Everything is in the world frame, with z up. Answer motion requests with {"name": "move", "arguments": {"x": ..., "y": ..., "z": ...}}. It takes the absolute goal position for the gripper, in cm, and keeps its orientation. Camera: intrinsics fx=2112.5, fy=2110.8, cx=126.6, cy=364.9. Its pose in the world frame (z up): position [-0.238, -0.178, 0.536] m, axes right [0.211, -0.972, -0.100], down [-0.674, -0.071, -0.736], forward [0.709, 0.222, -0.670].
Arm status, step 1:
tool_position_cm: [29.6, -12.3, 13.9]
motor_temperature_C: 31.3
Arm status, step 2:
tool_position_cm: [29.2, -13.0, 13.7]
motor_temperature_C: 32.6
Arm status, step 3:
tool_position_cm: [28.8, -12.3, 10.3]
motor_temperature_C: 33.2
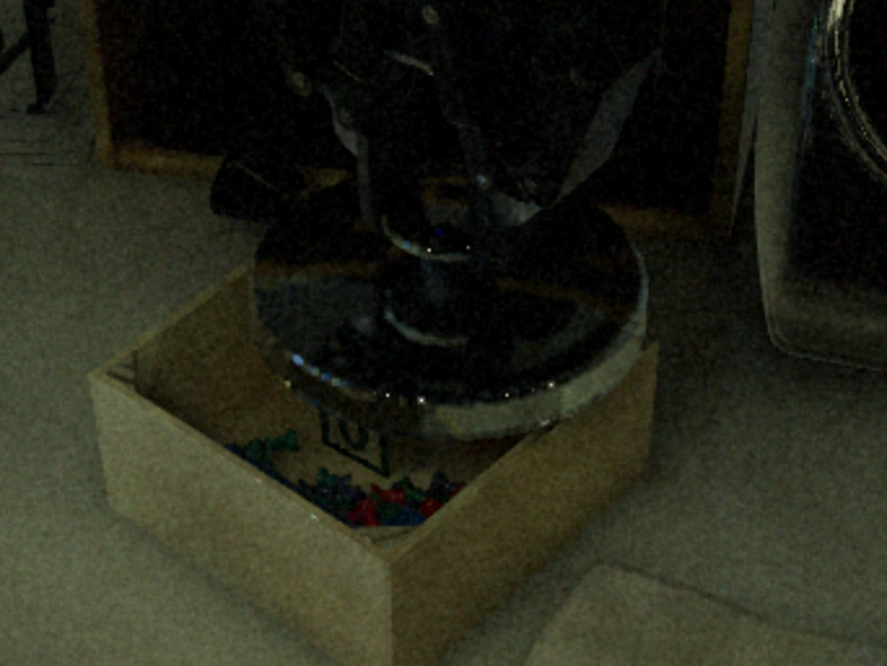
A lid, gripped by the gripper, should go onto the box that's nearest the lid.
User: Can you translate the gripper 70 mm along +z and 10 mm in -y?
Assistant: {"name": "move", "arguments": {"x": 28.8, "y": -13.3, "z": 17.3}}
